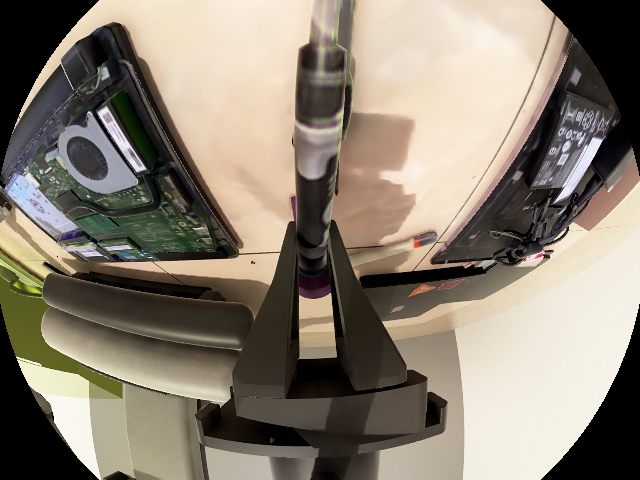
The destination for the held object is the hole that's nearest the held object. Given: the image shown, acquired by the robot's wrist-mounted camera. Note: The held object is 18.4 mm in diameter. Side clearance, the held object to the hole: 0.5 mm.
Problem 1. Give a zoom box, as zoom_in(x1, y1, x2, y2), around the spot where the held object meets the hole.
zoom_in(230, 190, 360, 320)
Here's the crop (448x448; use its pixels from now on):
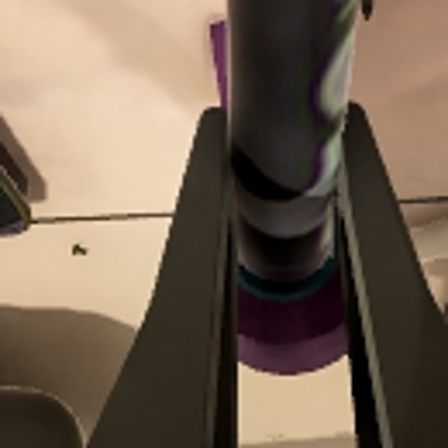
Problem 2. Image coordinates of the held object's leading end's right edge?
(331, 234)
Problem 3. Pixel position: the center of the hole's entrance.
(282, 246)
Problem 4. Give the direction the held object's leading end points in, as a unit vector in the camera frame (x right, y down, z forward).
[-0.05, 0.51, 0.86]
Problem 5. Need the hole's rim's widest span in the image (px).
103
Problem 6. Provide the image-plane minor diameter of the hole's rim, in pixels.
92
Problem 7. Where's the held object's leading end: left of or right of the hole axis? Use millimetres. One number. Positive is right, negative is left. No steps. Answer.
0.2
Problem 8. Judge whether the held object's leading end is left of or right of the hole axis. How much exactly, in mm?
0.2 mm right
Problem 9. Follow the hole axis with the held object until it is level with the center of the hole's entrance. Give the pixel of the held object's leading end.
(283, 246)
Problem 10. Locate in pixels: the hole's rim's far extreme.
(276, 201)
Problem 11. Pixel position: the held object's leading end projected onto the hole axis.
(281, 239)
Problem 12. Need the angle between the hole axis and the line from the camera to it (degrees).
25
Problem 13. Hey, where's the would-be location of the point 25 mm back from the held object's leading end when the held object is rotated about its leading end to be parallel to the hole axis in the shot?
(273, 170)
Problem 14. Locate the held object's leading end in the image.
(282, 239)
